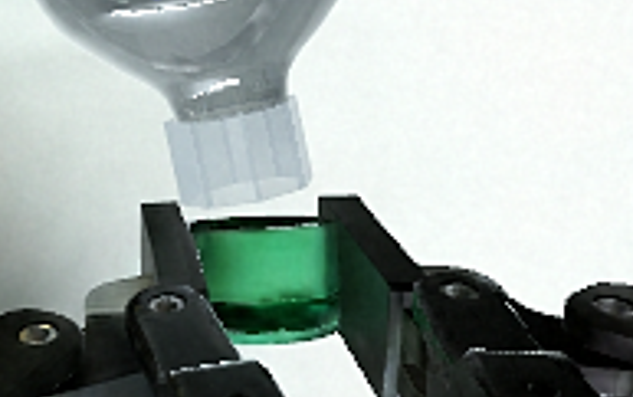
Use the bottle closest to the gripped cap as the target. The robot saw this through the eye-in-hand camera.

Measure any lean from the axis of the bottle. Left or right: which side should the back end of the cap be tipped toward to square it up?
Right

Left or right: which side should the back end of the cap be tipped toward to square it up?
Right

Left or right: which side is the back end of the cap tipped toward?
Left

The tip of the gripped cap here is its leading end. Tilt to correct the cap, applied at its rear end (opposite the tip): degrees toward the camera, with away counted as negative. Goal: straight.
-7°

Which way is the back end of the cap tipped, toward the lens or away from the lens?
Toward the lens
